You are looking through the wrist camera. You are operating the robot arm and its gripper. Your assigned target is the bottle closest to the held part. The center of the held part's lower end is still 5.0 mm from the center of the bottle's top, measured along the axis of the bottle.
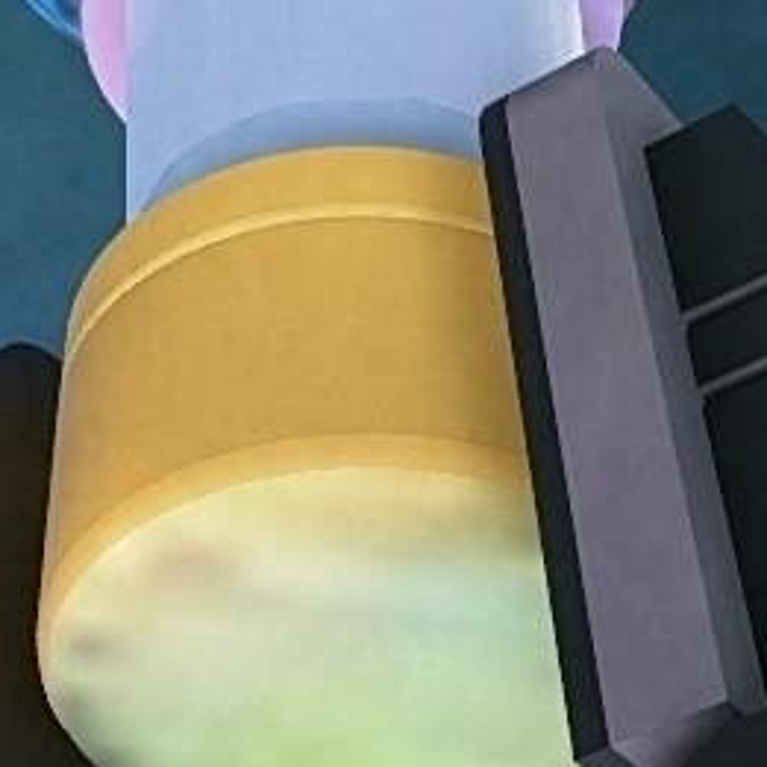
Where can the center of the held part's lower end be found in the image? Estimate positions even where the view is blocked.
x=358, y=359

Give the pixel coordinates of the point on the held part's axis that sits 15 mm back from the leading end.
x=359, y=581

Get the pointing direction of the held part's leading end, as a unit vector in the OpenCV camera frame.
[-0.02, -0.62, 0.79]

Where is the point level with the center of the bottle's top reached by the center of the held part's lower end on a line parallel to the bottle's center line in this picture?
x=357, y=289

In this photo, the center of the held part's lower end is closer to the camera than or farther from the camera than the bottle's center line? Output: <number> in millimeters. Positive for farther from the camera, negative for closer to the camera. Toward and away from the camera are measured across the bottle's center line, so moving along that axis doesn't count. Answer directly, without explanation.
2.1

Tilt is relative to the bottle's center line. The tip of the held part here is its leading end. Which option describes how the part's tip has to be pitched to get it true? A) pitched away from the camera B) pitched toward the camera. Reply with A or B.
B

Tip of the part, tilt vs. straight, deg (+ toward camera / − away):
-5°
